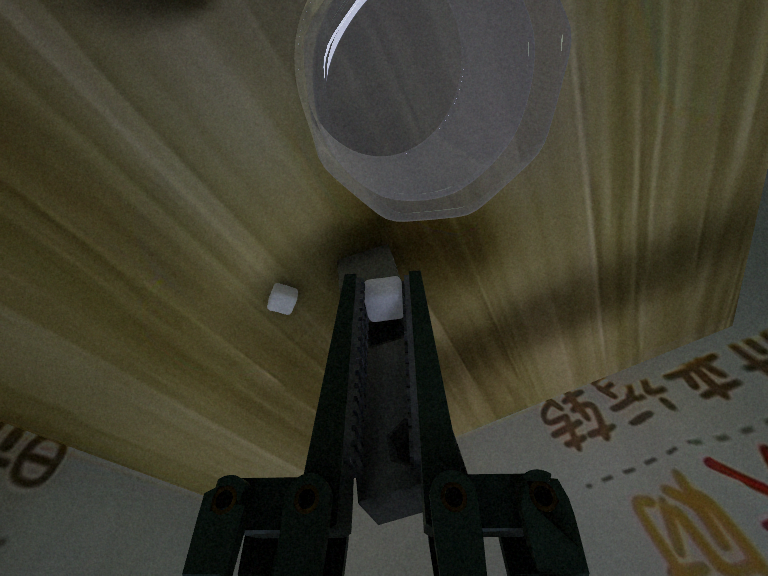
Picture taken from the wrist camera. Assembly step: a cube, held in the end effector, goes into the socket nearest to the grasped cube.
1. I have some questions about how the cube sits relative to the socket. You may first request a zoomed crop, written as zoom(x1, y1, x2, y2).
zoom(330, 260, 440, 370)
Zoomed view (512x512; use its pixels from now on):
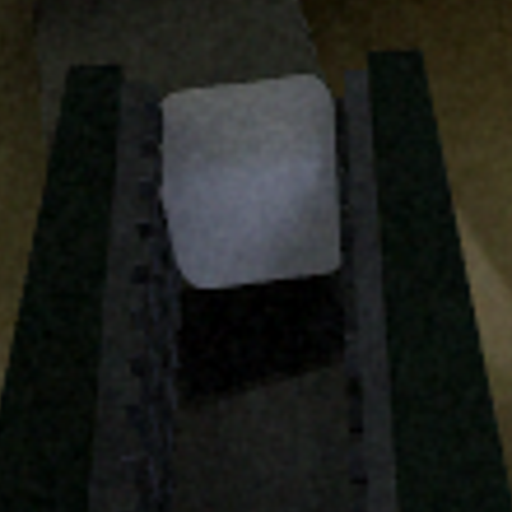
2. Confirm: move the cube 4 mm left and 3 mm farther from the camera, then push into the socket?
No. Tilt the cube's tail end 6 degrees left and 8 degrees farther from the camera, pivoting on its leading end. Turn it 5 degrees counterclockwise, as seen from its tail end. Then make that move, and guide it straight in.
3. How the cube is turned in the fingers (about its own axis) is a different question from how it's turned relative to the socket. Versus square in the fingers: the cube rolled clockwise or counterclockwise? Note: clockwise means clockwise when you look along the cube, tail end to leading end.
counterclockwise
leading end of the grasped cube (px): [264, 240]
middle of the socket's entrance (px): [251, 323]
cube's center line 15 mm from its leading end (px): [245, 130]
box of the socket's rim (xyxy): [160, 254, 346, 395]
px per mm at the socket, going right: 9.9
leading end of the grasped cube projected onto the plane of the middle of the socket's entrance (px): [296, 328]
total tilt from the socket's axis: 10 degrees
